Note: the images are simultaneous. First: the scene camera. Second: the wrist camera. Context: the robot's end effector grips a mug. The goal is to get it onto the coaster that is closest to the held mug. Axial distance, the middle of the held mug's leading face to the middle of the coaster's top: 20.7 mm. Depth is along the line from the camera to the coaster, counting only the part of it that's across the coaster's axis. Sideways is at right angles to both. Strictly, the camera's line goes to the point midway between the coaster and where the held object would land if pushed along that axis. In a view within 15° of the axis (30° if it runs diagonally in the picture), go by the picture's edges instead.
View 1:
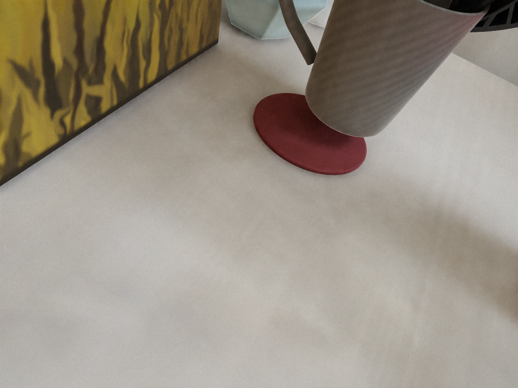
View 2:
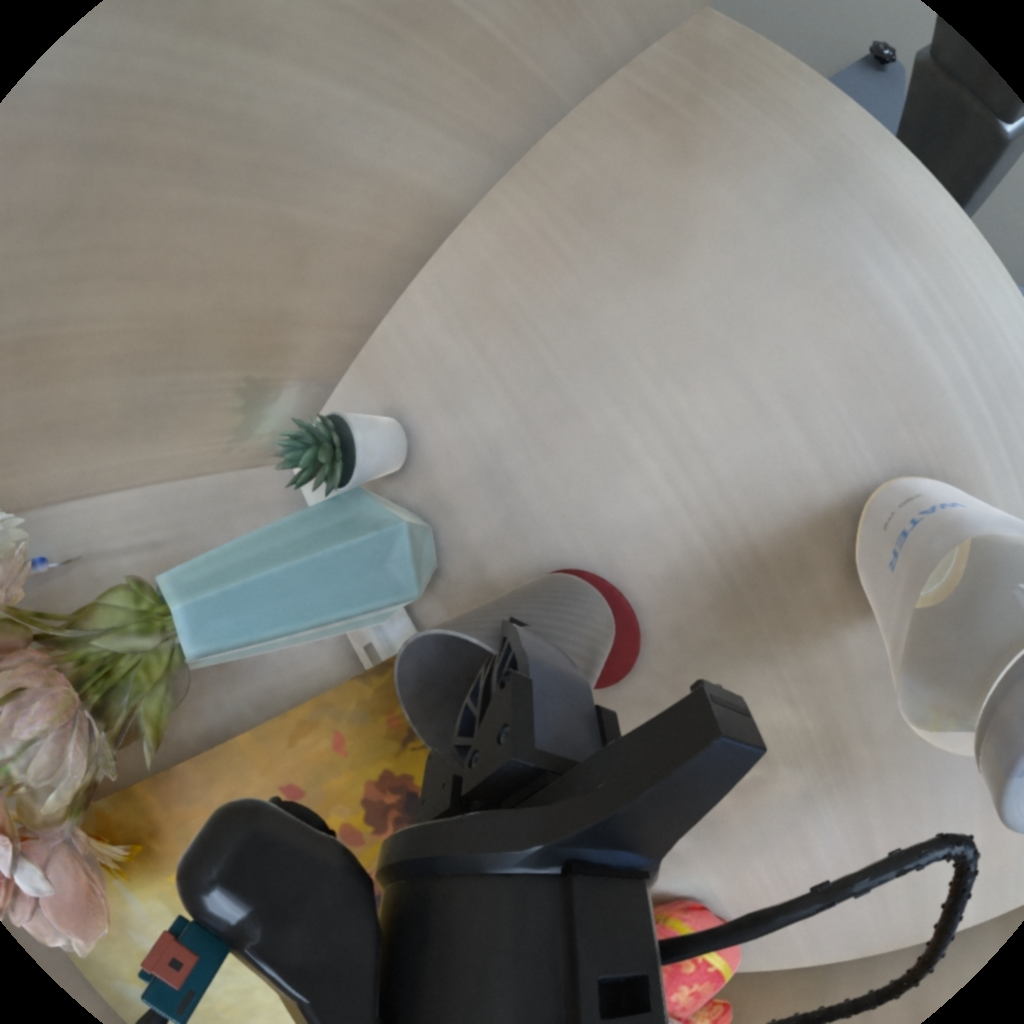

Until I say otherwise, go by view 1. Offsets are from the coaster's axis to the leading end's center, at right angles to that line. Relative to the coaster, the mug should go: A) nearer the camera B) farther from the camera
A

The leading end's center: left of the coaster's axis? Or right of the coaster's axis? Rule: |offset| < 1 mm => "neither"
right

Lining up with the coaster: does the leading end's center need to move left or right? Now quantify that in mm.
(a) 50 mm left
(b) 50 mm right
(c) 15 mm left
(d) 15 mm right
c

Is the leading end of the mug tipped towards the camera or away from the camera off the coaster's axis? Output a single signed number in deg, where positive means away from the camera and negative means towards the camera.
+3

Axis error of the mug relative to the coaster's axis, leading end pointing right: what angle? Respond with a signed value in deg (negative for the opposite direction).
-1
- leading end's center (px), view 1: [344, 108]
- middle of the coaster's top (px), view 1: [311, 129]
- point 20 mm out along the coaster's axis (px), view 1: [322, 107]
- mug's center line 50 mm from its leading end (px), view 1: [377, 50]
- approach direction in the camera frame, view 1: [-0.31, 0.68, 0.67]
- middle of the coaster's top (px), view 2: [576, 633]
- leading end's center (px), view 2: [566, 620]
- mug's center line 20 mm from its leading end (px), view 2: [552, 635]
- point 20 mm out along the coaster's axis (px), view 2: [562, 646]
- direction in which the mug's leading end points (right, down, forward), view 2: [0.51, -0.23, 0.83]
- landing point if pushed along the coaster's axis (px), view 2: [581, 608]
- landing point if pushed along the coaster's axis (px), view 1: [333, 129]

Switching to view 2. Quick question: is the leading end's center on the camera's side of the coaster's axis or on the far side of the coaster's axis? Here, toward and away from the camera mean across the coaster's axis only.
camera's side

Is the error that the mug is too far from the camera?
No
